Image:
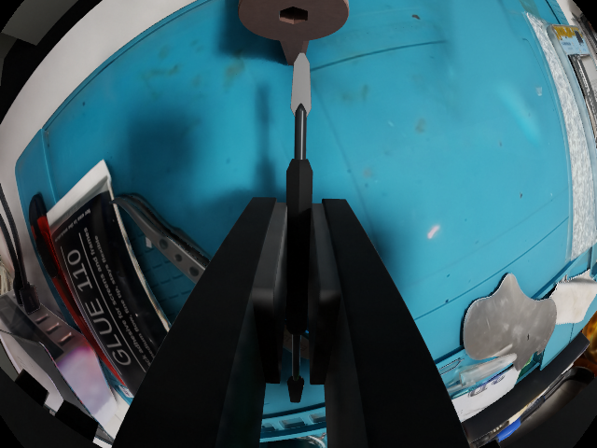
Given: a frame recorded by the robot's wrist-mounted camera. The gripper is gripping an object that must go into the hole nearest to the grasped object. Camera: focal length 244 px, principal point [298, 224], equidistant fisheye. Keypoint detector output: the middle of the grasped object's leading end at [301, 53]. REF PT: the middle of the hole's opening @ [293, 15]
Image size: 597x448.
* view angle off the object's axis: 69 degrees
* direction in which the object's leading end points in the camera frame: [0.02, -0.95, -0.32]
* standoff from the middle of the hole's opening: 12.6 mm
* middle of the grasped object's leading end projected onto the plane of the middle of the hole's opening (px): [302, 16]
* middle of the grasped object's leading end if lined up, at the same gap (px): [292, 52]
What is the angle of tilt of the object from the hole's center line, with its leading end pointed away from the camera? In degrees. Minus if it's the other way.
-8
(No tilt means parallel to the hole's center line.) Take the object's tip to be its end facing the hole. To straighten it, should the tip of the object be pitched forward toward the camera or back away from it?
The tip should be pitched back away from the camera.
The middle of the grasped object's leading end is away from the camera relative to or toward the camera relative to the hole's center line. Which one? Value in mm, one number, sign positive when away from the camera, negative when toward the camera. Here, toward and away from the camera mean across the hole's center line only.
0.4
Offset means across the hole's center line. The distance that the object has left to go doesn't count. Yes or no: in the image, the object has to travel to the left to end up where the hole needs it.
Yes
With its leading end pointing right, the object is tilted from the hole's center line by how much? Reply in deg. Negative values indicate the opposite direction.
1
